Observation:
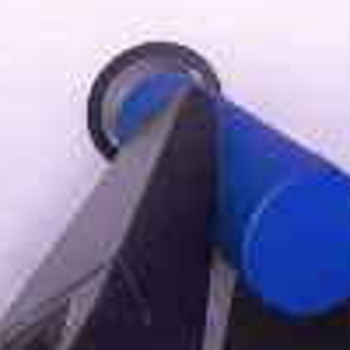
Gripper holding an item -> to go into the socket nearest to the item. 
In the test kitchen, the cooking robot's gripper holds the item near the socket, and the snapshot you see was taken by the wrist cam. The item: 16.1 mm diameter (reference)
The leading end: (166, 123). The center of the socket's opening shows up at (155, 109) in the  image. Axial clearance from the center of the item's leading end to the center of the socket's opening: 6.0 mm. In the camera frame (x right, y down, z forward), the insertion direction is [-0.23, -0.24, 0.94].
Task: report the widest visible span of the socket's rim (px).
110 px
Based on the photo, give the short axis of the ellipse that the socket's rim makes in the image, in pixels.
101 px
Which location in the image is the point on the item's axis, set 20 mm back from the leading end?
(214, 162)
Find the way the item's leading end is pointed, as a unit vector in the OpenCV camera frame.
[-0.30, -0.16, 0.94]
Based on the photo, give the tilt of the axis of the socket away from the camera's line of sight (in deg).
24 degrees
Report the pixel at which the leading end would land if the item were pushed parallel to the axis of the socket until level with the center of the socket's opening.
(156, 110)
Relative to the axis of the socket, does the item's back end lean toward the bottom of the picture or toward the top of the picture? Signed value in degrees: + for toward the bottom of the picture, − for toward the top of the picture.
-5
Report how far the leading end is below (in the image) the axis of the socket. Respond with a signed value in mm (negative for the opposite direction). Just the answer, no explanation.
0
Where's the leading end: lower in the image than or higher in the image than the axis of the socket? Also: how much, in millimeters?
0 mm
